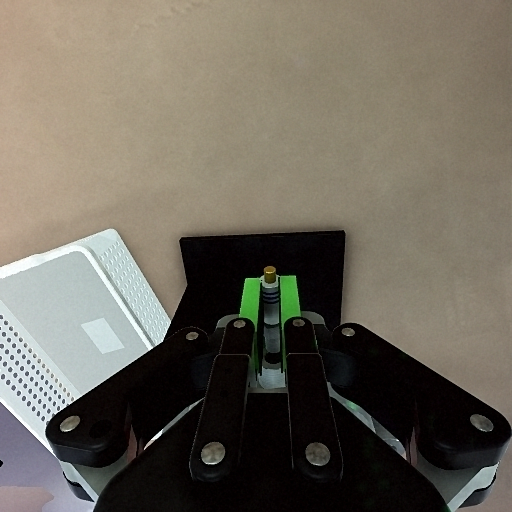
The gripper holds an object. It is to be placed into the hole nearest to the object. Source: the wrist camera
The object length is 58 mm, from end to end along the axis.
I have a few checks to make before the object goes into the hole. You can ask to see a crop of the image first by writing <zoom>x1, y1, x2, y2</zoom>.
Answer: <zoom>250, 270, 350, 370</zoom>
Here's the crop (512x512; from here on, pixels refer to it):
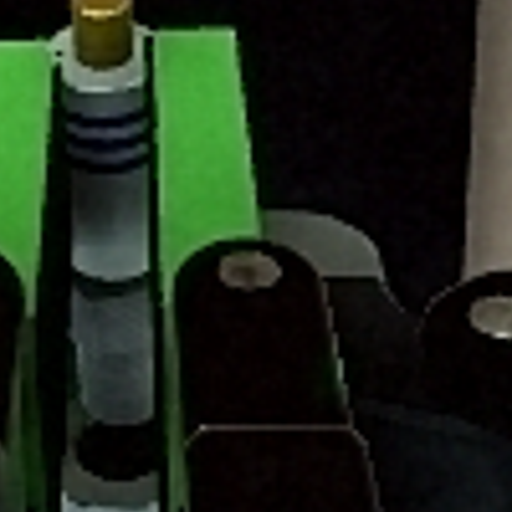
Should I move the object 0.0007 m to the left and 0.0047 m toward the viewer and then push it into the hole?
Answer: No. Swing the object's tail end 8° away from the viewer, pivoting on its leading end. Then make that move, and push it straight in.
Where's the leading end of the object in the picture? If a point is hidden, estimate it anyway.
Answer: (123, 394)
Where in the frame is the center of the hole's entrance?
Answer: (120, 446)
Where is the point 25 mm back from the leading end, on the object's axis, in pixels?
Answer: (114, 239)
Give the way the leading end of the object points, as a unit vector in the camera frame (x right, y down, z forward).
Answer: [0.07, 0.83, 0.55]
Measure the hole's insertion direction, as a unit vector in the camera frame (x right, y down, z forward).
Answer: [0.07, 0.90, 0.43]
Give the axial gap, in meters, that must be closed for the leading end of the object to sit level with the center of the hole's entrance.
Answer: 0.0035 m
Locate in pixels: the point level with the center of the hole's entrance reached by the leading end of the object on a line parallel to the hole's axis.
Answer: (124, 418)
